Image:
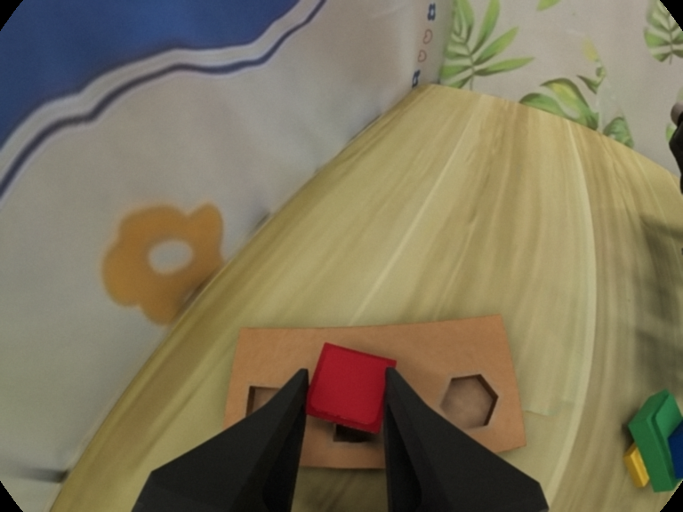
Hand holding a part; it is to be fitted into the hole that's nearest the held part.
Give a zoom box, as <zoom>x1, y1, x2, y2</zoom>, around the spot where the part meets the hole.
<zoom>260, 300, 420, 460</zoom>
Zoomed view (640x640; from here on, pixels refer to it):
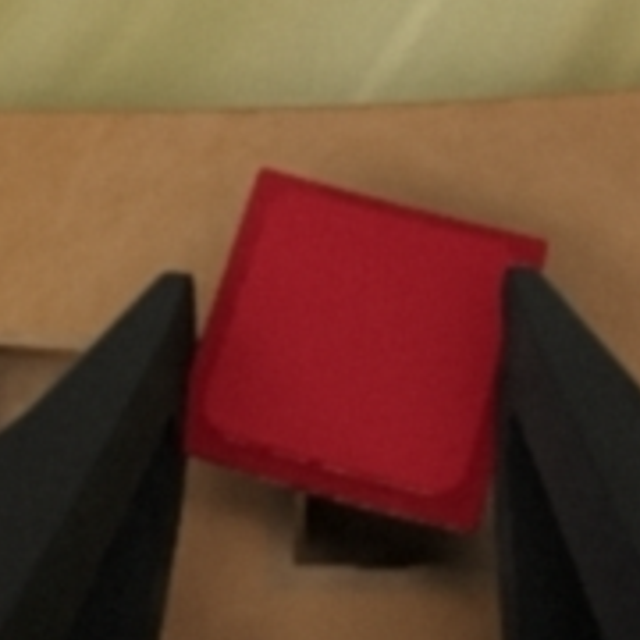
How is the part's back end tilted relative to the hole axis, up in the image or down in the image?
down
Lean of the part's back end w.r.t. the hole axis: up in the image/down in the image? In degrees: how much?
down, 3°
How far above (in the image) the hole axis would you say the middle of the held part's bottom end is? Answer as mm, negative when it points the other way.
6.0
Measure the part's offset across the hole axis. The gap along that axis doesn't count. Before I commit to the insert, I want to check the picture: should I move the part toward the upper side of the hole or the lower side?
Move it toward the lower side in the picture.
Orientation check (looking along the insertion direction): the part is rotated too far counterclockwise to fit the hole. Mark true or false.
False
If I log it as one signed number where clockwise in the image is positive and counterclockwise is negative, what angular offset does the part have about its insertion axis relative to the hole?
15°
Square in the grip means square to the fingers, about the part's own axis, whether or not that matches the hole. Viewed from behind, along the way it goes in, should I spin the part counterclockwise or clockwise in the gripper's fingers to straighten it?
counterclockwise
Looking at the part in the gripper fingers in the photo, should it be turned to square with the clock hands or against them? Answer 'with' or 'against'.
against
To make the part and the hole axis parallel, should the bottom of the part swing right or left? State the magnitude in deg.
right, 7°
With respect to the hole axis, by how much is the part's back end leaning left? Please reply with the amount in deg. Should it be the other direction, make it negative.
-7
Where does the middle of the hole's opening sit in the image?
(426, 441)
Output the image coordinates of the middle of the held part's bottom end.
(360, 359)
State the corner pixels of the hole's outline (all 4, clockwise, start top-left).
(301, 322), (551, 314), (561, 561), (292, 565)
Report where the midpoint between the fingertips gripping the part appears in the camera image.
(345, 313)
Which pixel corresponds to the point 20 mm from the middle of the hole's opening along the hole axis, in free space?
(417, 418)
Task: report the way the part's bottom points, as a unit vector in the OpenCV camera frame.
[0.00, 0.59, 0.81]
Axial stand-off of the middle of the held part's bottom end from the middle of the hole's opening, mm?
Unclear from nearly end-on: probably 20 to 36 mm. A side view would help.
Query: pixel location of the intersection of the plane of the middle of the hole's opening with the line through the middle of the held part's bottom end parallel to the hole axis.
(382, 400)
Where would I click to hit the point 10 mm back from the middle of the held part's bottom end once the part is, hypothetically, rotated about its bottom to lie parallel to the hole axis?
(350, 339)
